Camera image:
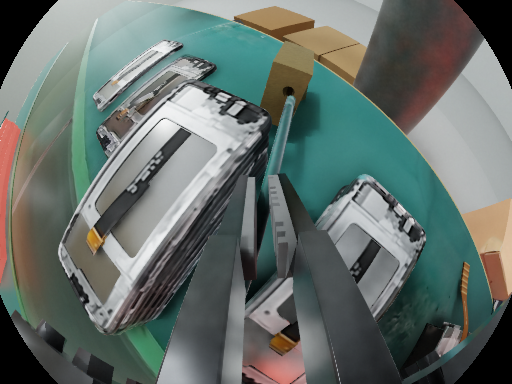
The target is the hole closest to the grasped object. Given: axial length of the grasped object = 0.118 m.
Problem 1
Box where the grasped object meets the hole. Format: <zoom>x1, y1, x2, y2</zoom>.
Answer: <zoom>240, 40, 340, 140</zoom>
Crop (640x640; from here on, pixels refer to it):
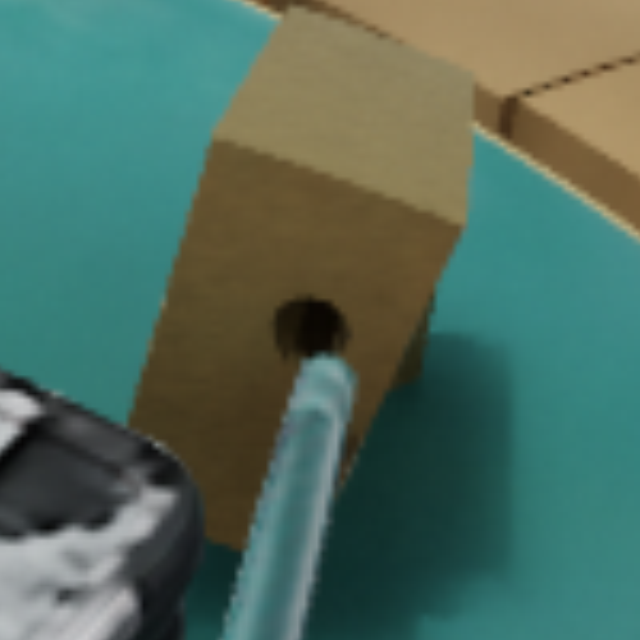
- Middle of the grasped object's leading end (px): (329, 377)
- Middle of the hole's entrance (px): (311, 336)
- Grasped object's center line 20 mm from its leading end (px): (296, 515)
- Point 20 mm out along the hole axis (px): (280, 446)
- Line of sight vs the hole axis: 30°
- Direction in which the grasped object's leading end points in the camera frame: [0.26, -0.89, 0.37]
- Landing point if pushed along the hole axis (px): (335, 355)
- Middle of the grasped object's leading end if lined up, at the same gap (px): (305, 357)

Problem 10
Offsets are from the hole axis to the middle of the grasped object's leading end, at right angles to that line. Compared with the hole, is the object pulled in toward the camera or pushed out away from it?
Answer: Pushed out

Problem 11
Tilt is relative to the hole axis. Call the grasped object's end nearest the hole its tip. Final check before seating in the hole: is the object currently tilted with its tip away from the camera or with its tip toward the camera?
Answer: It is tilted with its tip 6° toward the camera.

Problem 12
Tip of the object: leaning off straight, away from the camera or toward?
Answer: Toward

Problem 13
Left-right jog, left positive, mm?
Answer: 2.7 mm

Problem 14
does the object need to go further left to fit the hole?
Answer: yes
